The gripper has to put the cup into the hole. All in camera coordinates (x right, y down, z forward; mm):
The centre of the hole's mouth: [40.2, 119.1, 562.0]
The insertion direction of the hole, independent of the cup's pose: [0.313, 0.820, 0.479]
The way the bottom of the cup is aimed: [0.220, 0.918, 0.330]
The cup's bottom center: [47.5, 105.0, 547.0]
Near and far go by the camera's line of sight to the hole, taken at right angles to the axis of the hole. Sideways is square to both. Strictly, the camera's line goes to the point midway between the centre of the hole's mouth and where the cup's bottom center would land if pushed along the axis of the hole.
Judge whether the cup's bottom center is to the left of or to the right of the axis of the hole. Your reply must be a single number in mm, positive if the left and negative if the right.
-11.9

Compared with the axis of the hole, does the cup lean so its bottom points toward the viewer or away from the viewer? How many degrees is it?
9.2° toward

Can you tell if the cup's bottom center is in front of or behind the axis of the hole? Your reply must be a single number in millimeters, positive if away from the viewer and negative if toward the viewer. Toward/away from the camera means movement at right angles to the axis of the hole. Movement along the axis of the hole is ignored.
-8.0

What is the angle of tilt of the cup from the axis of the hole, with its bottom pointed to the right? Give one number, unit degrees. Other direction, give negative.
-7.0
